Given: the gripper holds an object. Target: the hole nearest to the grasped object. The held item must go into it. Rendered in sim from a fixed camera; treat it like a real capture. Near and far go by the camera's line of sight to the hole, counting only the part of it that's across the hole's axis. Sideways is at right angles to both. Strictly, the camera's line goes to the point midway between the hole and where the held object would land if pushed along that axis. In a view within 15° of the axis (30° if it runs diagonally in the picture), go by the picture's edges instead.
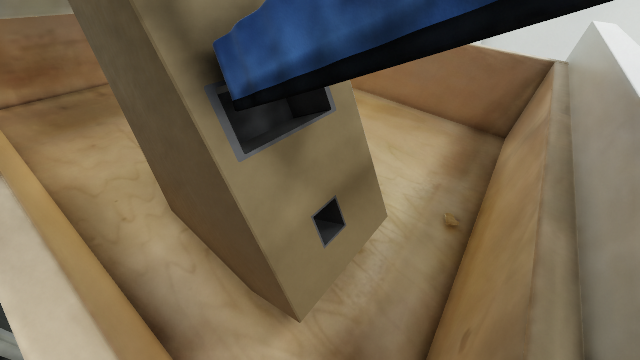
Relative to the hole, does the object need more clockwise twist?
No.

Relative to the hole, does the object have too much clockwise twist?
Yes.

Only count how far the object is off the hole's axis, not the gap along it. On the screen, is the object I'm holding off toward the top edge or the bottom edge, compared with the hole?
top

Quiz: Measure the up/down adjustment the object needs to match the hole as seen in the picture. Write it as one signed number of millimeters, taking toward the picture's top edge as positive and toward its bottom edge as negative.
-12.1 mm
